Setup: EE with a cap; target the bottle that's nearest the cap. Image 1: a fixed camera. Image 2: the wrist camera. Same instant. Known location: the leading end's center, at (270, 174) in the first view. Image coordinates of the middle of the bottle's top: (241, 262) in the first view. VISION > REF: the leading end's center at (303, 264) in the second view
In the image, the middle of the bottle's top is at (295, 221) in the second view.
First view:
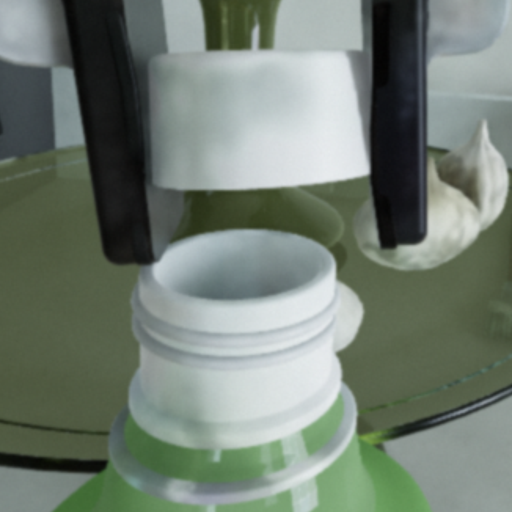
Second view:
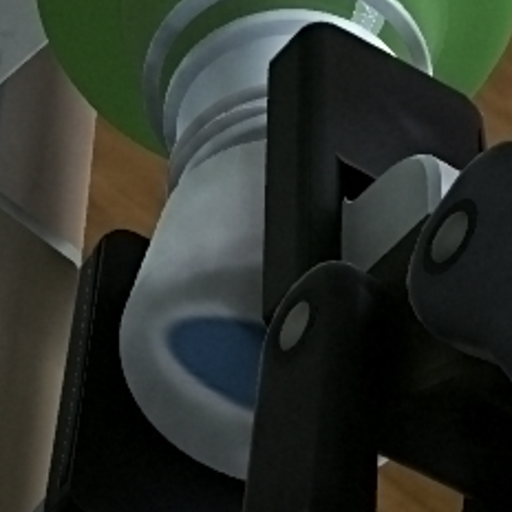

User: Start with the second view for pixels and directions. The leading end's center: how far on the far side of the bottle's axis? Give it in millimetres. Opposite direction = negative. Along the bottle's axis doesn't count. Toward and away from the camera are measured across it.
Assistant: -4.2
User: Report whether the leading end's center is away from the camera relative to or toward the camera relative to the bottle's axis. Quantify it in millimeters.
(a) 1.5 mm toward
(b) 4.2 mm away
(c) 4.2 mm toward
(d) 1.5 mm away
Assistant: c
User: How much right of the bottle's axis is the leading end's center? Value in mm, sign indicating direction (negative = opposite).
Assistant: 0.6
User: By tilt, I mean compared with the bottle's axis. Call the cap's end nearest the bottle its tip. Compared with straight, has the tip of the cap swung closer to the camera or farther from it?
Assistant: farther
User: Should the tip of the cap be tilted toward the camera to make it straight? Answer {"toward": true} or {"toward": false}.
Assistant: {"toward": true}
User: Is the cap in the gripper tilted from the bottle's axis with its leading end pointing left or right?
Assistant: right
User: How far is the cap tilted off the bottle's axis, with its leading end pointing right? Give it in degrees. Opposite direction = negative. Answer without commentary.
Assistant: 11.9
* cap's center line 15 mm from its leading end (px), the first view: (265, 67)
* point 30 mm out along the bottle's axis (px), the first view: (242, 50)
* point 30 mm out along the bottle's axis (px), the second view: (305, 423)
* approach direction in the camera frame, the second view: [-0.03, -0.57, 0.82]
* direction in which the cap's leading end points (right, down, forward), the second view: [0.17, -0.50, 0.85]
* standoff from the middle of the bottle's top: 12.2 mm
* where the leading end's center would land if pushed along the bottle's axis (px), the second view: (299, 189)
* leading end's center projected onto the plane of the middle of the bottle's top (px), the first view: (269, 255)
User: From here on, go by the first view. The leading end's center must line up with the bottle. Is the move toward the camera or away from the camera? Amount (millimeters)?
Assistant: toward, 1.9 mm
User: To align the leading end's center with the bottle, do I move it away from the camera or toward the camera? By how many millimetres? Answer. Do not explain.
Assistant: toward, 1.9 mm
